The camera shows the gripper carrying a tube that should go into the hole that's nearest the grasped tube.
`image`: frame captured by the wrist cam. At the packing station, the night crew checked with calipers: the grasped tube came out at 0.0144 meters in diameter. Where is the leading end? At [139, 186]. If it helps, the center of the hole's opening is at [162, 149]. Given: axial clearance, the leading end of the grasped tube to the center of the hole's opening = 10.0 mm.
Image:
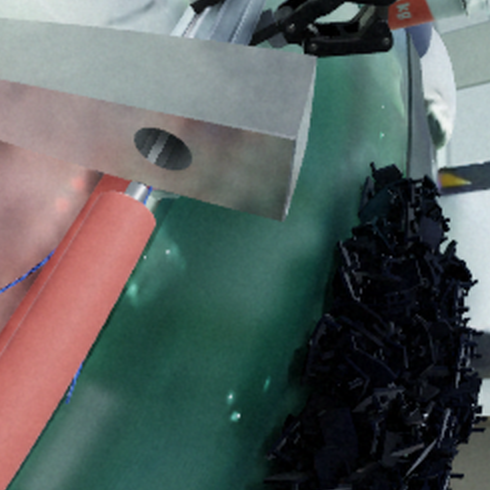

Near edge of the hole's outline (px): [171, 133]
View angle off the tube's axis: 61.7 degrees
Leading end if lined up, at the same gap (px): [144, 182]
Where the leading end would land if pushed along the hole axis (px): [157, 155]
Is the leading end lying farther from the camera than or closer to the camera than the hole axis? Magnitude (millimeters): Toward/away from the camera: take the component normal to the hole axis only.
3.2 mm farther
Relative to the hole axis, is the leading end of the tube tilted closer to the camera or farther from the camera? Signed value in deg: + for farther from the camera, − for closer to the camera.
0.4
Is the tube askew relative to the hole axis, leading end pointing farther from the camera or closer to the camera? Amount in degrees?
0.4 degrees farther
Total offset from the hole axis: 3.3 mm
